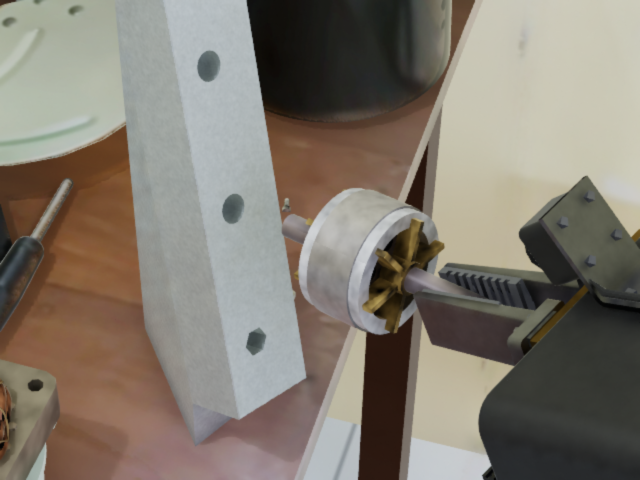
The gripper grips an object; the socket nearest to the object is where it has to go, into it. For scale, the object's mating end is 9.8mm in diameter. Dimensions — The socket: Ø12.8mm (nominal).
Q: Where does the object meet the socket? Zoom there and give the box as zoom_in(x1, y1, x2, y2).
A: zoom_in(190, 120, 360, 290)
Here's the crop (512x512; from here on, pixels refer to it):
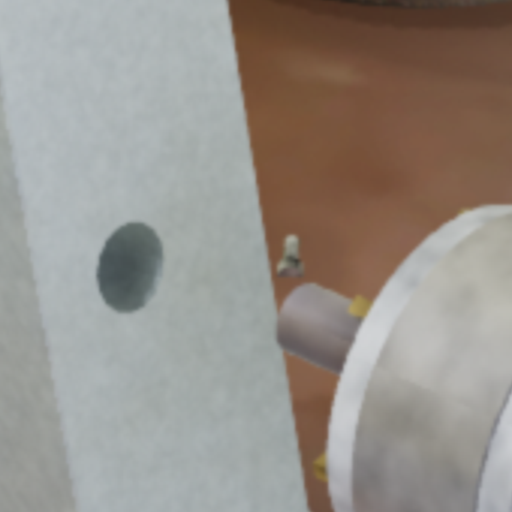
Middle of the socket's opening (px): [130, 267]
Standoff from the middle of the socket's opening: 35.5 mm
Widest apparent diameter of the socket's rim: 93 px
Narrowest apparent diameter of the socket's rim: 65 px

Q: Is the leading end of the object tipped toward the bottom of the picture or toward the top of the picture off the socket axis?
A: Up

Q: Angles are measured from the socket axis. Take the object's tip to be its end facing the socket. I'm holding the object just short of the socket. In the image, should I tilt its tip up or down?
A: Down

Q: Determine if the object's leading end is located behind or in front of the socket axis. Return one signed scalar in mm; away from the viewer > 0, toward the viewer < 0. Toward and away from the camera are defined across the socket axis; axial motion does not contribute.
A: -1.8

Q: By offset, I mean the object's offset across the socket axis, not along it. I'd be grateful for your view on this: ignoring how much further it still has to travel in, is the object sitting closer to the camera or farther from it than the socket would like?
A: closer
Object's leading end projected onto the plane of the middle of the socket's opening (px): [119, 275]

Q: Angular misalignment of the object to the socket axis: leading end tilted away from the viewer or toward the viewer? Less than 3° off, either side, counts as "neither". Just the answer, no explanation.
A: Toward

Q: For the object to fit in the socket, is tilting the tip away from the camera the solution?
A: Yes

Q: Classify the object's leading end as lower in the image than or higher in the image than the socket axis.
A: Lower

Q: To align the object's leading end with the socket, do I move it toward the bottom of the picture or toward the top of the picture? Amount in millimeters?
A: Up, 1.4 mm
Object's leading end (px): [299, 317]
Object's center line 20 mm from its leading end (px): [412, 367]
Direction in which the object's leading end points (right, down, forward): [-0.76, -0.33, 0.56]
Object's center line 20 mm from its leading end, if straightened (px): [407, 343]
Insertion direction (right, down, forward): [-0.73, -0.17, 0.67]
